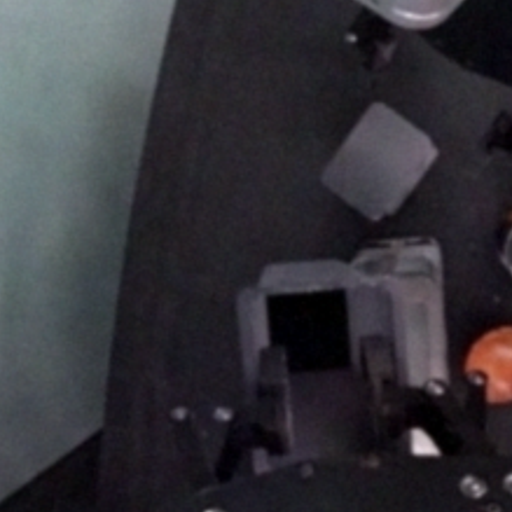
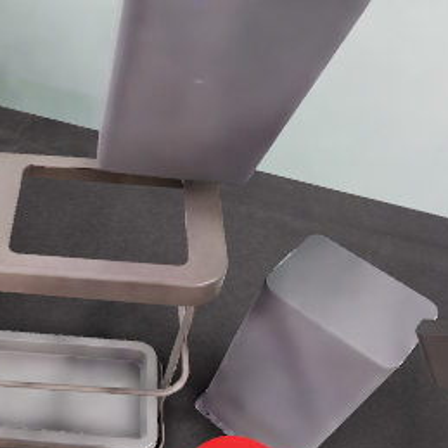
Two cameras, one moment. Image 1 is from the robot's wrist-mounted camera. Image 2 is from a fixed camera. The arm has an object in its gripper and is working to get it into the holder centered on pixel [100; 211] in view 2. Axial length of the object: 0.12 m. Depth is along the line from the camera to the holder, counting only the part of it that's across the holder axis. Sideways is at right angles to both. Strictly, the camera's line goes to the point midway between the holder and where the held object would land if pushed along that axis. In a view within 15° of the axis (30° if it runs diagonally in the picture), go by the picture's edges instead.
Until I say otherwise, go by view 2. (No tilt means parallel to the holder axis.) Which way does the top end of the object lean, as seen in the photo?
Right
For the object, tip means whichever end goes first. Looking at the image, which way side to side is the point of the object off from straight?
Left
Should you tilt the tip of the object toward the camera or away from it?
toward
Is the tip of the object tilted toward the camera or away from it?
away
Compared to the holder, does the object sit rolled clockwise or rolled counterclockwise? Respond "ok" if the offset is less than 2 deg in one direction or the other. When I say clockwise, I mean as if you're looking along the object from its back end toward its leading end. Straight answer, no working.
ok
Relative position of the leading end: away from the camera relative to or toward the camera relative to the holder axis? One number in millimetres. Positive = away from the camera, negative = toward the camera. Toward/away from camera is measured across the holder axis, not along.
40.2
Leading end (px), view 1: (307, 317)
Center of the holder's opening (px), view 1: (385, 359)
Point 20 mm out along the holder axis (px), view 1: (382, 372)
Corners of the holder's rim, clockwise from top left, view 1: (337, 304), (426, 299), (431, 410), (346, 413)
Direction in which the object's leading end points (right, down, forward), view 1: [-0.07, 0.11, 0.99]
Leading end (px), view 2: (173, 132)
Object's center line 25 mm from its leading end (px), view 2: (190, 88)
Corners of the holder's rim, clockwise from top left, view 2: (23, 164), (183, 174), (190, 266), (5, 253)
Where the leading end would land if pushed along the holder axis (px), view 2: (170, 148)
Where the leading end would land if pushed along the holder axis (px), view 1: (310, 314)
